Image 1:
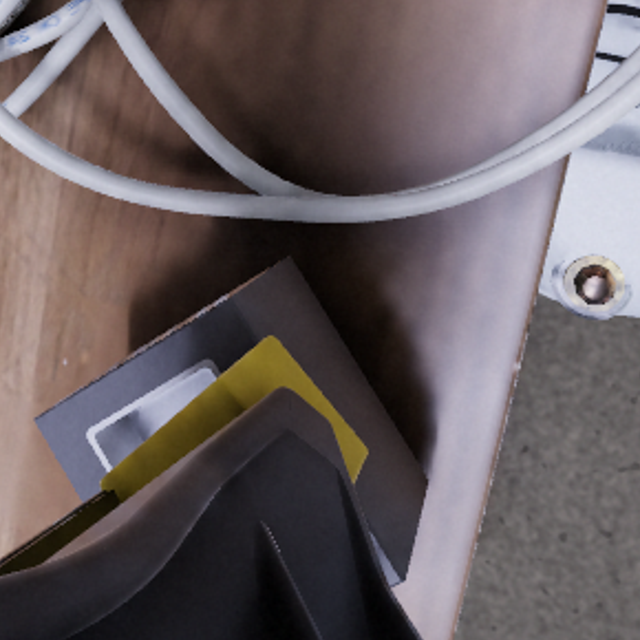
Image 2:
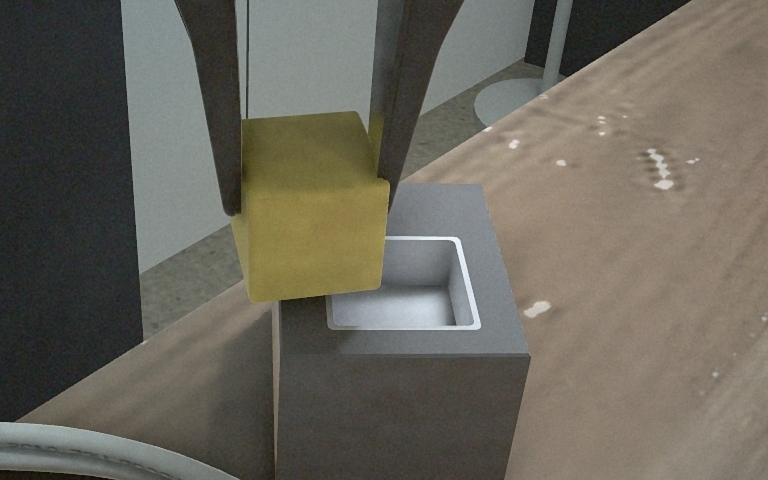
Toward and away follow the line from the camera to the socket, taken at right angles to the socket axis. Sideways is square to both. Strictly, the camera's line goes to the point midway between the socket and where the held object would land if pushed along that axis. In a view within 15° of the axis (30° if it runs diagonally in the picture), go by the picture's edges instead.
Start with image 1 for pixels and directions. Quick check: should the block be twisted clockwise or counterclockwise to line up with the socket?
clockwise
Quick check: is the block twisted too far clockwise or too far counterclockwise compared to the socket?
counterclockwise
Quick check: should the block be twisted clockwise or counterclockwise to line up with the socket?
clockwise
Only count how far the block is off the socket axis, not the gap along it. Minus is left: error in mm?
7.2 mm
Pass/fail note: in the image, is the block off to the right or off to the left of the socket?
Off to the right
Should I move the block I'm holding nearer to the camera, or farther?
I should move it farther.
